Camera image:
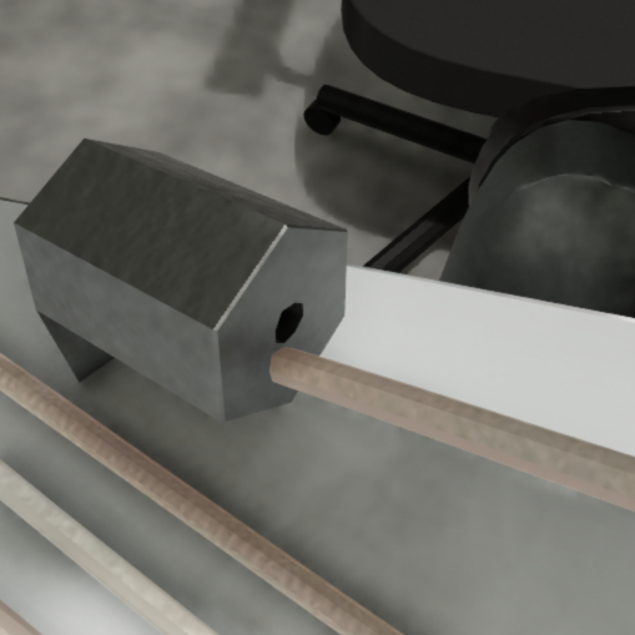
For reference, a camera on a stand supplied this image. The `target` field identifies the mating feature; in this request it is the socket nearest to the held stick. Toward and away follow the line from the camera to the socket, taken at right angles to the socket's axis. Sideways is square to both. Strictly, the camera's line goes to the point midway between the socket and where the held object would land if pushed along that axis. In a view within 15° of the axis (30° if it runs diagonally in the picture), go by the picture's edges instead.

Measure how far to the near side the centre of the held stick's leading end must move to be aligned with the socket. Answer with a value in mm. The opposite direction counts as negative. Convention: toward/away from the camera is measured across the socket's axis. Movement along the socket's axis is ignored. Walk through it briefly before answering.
Leading end at [281, 364], socket at [289, 322]
Gap along the axis ≈ 3.4 mm
Pushed straight in, it lands at [266, 356]
Its miss has a component of 4.0 px to the near side
Scale that way ≈ 2.59 px/mm
Offset = 4.0 / 2.59 = 1.5 mm
Final answer: -1.5
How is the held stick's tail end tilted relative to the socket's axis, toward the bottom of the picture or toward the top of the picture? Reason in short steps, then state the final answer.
Leading end at [281, 364]
50 mm back along its center line: [532, 448]
If it were straight, that would be at [532, 498]
The difference has a component of 45.0 px toward the top of the picture
At about 6.77 px/mm, that's 45.0 / 6.77 = 6.6 mm
Its tail end leans asin(6.6 / 50) = 8° that way, so its leading end points toward the bottom of the picture
Final answer: up
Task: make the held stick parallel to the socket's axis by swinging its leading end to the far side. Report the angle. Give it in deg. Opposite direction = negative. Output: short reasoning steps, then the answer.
If it were straight, the held stick would be seen about 62° from end-on
It's seen about 51° from end-on
Its tail end leans 62 - 51 = 11° to the near side, so its leading end points to the far side
Final answer: -11
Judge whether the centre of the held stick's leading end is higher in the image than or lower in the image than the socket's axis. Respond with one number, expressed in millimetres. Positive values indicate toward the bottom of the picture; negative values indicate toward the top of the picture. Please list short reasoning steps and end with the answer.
Leading end at [281, 364], socket at [289, 322]
Gap along the axis ≈ 3.4 mm
Pushed straight in, it lands at [266, 356]
Its miss has a component of 40.9 px toward the bottom of the picture
Scale that way ≈ 5.39 px/mm
Offset = 40.9 / 5.39 = 7.6 mm
Final answer: 7.6
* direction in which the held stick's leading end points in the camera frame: [-0.80, -0.14, 0.59]
